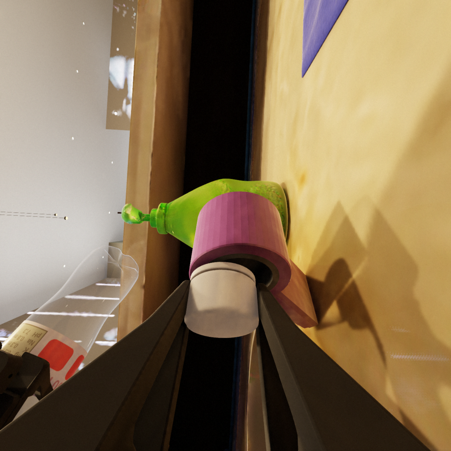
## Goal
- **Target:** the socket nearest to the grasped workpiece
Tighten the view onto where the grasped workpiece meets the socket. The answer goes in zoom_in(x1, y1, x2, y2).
zoom_in(140, 150, 330, 340)
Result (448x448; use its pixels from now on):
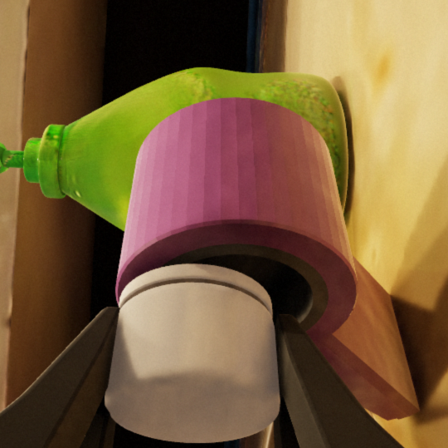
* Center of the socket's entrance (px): (235, 302)
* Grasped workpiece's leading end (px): (195, 306)
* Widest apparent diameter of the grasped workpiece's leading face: 152 px
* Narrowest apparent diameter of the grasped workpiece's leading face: 79 px
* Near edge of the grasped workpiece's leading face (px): (193, 262)
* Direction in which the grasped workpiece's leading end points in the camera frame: [0.02, -0.72, 0.69]
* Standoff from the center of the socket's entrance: 2.4 mm
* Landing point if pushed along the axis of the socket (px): (195, 296)
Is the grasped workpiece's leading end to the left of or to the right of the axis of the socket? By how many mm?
8.2 mm left
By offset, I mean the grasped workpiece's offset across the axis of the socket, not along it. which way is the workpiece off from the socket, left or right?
left
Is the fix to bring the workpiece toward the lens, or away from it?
Away from the lens, 2.0 mm.
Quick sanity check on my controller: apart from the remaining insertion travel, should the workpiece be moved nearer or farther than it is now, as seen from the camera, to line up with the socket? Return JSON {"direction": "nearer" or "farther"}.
{"direction": "farther"}
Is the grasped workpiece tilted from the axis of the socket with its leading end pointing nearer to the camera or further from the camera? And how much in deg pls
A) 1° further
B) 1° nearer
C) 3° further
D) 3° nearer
D
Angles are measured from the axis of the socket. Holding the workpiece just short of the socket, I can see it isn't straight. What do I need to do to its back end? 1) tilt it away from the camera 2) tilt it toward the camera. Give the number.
2
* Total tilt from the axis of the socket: 3°
